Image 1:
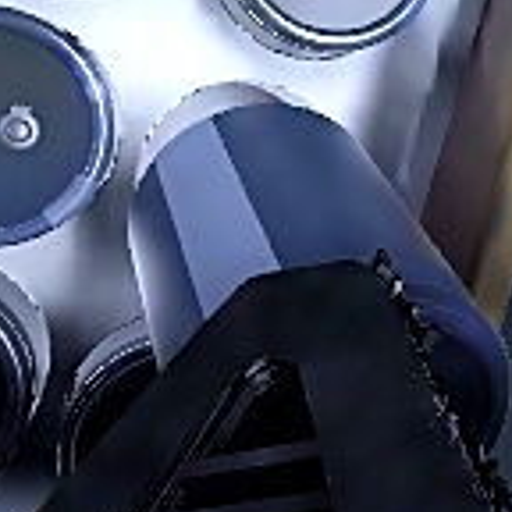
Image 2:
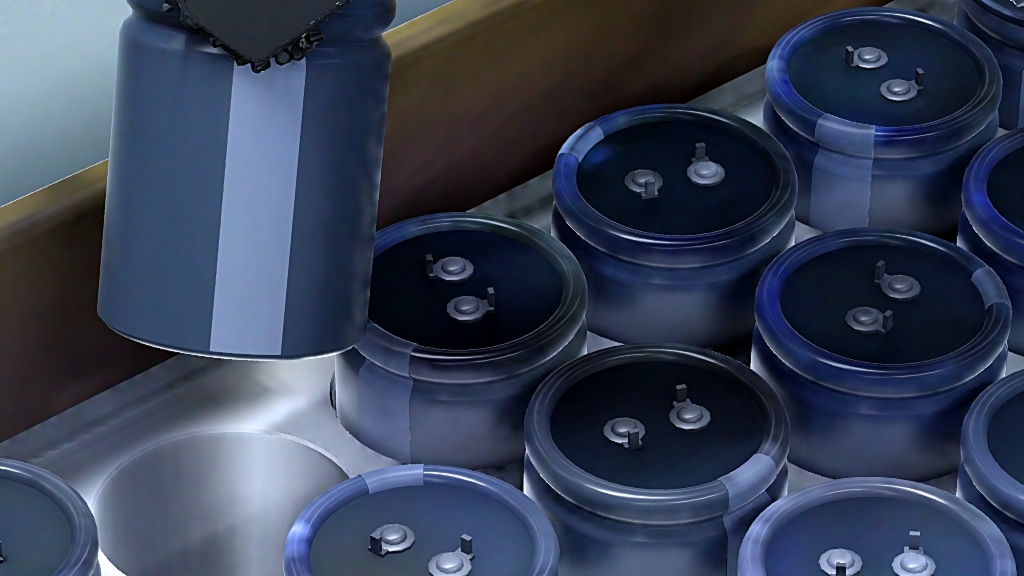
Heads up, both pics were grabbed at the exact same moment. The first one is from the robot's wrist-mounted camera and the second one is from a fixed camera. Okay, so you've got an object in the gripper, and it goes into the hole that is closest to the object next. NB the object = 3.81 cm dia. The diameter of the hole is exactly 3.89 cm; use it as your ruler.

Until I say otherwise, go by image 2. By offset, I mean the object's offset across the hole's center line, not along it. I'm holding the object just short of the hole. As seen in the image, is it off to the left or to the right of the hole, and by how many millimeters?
To the right, 2.0 mm

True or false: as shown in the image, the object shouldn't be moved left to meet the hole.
False

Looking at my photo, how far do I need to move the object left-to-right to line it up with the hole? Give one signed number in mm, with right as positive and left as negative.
-2.0 mm

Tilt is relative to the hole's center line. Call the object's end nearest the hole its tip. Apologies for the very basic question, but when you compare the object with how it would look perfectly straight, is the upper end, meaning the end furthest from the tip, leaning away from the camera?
Yes

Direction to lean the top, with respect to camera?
Toward the camera.

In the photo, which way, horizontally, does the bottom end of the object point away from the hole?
Left

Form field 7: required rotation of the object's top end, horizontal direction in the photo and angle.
Left, 7.7°

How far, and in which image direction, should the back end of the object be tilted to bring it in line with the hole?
7.7° to the left

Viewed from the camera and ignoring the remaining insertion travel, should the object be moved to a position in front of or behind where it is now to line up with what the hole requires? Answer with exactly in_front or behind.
behind

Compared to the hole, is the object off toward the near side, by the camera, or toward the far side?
Toward the near side, 0.7 mm.

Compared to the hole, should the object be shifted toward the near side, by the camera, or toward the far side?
Toward the far side, 0.7 mm.
